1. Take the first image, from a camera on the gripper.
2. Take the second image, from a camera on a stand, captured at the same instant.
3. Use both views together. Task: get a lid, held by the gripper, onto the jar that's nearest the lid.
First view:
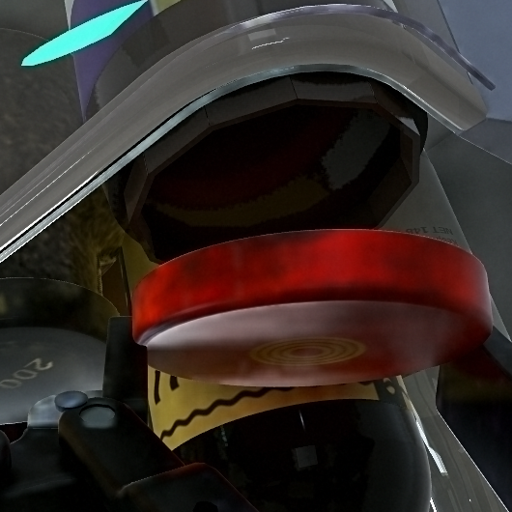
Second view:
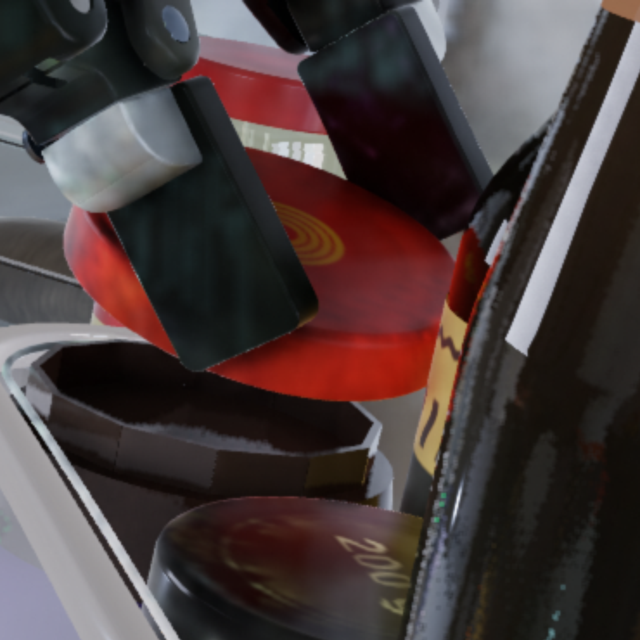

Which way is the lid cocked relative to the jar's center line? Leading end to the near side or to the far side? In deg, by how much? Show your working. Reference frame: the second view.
If it were straight, the lid would be seen about 77° from end-on
It's seen about 65° from end-on
Its tail end leans 77 - 65 = 12° to the near side, so its leading end points to the far side
=> far side, 12°

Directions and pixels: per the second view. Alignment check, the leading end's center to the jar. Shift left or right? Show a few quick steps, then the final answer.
Leading end at (259, 291), jar at (209, 392)
Gap along the axis ≈ 18.2 mm
Pushed straight on, it lands at (235, 400)
Its miss has a component of 27.0 px right
Scale that way ≈ 6.22 px/mm
Offset = 27.0 / 6.22 = 4.3 mm
=> left

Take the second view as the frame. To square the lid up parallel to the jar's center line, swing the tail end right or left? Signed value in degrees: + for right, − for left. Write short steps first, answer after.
Leading end at (259, 291)
10 mm back along its center line: (277, 236)
If it were straight, that would be at (272, 230)
The difference has a component of 6.6 px right
At about 6.4 px/mm, that's 6.6 / 6.4 = 1.0 mm
Its tail end leans asin(1.0 / 10) = 6° that way, so its leading end points left
=> -6

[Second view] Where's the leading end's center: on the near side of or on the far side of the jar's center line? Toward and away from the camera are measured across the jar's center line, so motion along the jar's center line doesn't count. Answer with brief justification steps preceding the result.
The second view: leading end at (259, 291), jar at (209, 392)
The first view: leading end at (302, 295), jar at (276, 204)
Let g be the gap along the axis, d the offset away from the second view's camera, and s the offset to the right in the second view
s ≈ 4.3 mm
In the second view it looks 17.3 mm out along the axis: 0.96 g + 0.27 d = 17.3
In the first view it looks -0.4 mm across the axis (right is positive): 0.99 d + 0.12 s = -0.4
Solving: g = 18.3 mm, d = -0.9 mm
=> near side
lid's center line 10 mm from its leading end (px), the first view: (306, 346)
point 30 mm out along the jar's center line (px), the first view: (319, 341)
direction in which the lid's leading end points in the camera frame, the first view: [0.00, -0.94, 0.35]
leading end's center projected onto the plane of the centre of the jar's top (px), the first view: (277, 216)
